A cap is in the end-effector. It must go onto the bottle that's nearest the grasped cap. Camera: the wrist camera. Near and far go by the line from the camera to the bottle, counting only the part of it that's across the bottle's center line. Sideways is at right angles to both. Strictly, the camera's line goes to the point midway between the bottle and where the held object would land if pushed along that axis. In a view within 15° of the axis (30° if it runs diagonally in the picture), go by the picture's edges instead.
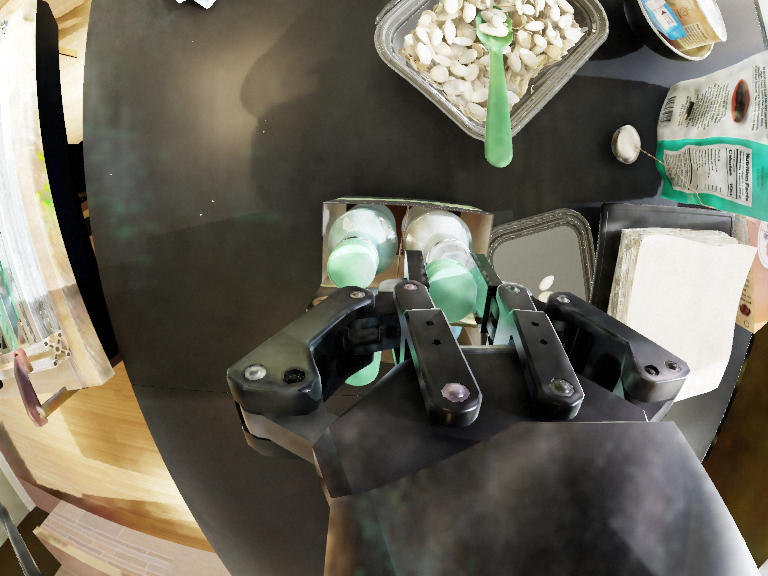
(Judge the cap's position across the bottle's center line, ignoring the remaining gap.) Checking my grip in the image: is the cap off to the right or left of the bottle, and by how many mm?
Left, 8 mm

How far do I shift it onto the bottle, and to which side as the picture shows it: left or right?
8 mm to the right

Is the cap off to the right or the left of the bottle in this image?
The left
